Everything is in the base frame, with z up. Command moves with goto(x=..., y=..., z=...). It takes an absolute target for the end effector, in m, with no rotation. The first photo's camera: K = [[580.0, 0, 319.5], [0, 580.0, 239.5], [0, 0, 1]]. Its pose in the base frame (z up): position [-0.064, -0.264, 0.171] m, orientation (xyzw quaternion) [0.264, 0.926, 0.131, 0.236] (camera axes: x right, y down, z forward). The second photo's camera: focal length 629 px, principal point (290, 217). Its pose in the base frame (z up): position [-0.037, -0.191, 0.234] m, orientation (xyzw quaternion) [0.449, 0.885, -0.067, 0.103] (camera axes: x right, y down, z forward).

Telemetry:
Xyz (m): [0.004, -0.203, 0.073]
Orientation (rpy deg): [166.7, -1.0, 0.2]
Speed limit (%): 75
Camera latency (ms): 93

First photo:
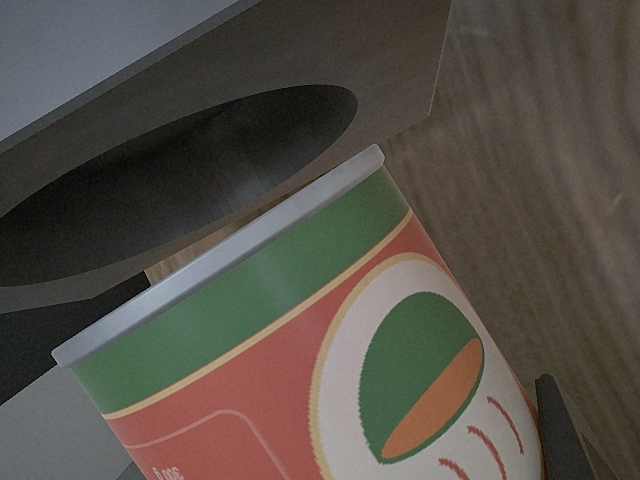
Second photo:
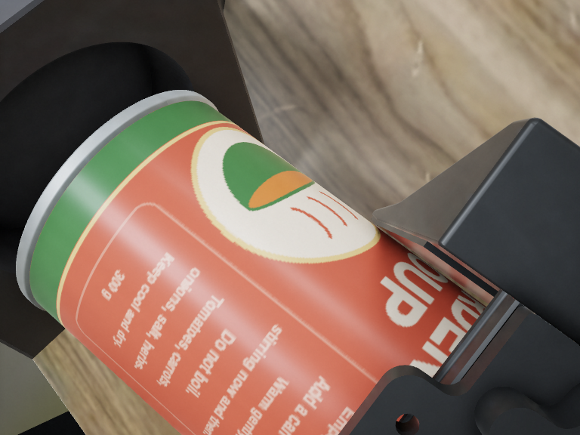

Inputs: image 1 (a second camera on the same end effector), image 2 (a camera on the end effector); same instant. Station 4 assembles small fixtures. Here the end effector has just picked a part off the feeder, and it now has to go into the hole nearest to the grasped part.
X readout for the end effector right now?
0.004

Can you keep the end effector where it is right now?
goto(x=0.004, y=-0.203, z=0.073)

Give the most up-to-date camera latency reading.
93 ms
